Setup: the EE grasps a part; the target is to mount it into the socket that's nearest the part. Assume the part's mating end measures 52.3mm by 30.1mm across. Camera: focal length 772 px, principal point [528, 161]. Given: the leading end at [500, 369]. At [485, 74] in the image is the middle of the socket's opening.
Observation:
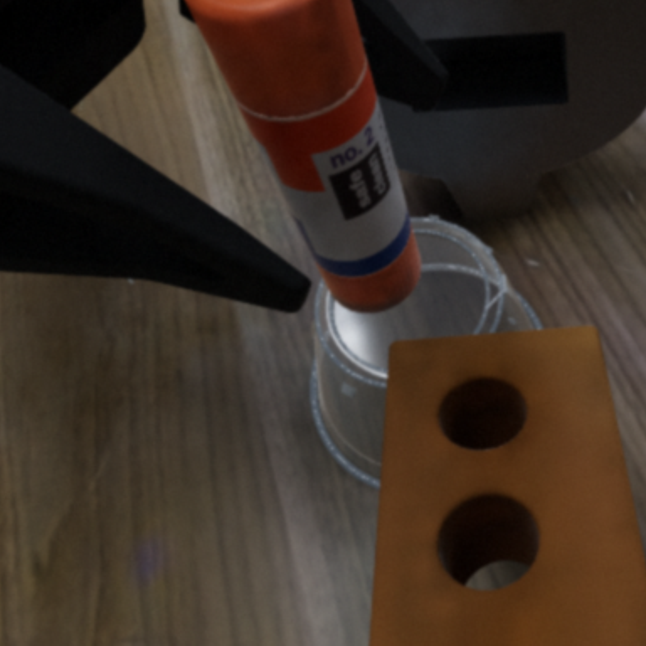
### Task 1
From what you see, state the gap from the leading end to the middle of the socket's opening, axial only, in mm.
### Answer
103 mm
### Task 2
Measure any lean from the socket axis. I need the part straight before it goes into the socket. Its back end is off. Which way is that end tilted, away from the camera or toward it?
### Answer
Toward the camera.
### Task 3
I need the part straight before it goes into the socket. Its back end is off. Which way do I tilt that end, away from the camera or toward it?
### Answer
Away from the camera.
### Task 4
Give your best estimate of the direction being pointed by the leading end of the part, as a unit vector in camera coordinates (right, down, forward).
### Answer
[-0.08, -0.61, 0.79]
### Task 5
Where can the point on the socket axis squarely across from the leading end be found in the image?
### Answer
[503, 369]
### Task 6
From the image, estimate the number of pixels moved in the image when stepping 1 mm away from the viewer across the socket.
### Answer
2.1
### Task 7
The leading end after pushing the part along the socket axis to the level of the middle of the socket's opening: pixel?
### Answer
[483, 73]
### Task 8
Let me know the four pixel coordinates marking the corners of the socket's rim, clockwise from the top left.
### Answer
[393, 41], [571, 31], [567, 103], [407, 113]
